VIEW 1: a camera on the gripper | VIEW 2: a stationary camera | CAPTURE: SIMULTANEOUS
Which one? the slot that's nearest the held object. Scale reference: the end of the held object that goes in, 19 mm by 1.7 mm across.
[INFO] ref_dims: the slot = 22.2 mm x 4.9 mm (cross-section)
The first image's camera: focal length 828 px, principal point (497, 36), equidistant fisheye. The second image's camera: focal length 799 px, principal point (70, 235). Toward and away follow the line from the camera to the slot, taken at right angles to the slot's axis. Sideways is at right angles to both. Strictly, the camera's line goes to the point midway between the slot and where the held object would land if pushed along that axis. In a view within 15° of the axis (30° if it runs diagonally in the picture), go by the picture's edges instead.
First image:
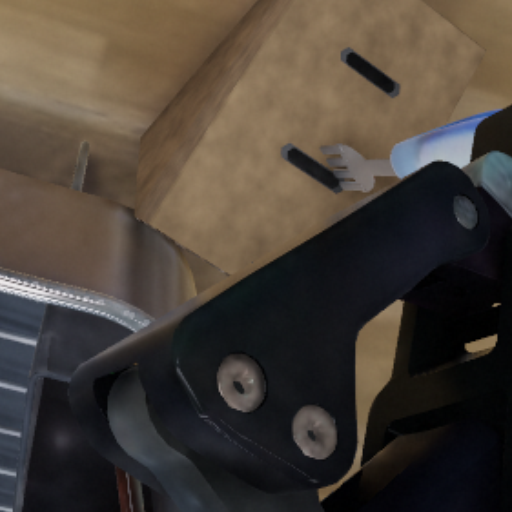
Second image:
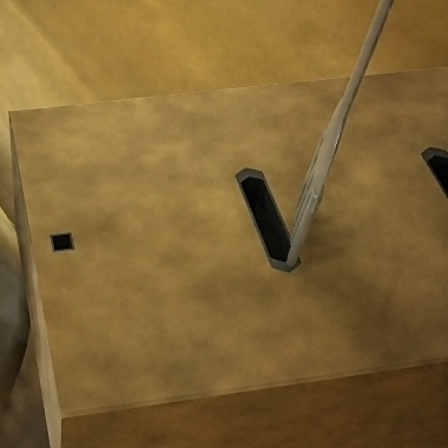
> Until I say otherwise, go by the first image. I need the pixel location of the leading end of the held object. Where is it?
(332, 167)
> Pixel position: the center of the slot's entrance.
(313, 168)
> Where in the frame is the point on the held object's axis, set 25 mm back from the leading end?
(360, 167)
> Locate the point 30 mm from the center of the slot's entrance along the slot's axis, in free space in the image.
(344, 168)
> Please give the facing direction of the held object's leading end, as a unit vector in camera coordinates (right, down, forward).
[-0.54, 0.15, 0.83]
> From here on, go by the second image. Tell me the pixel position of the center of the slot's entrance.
(266, 217)
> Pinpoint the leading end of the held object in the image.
(295, 232)
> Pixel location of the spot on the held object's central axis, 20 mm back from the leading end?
(324, 160)
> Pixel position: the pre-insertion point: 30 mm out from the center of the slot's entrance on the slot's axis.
(303, 103)
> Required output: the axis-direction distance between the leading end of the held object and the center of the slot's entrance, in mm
1
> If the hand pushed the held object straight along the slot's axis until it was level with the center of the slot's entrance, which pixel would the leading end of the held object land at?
(294, 236)
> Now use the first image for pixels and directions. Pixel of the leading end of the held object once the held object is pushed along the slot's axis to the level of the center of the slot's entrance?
(331, 167)
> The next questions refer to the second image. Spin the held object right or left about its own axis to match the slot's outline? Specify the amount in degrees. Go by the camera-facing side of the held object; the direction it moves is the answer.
26.7° right
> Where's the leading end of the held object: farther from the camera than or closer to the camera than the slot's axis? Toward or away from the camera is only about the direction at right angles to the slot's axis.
Closer
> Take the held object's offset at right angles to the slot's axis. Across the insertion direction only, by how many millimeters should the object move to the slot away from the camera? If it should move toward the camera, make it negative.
+2 mm
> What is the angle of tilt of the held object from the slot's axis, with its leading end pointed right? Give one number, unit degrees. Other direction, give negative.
-0.8
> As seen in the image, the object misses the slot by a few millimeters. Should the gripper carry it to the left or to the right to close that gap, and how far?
To the left, 6 mm
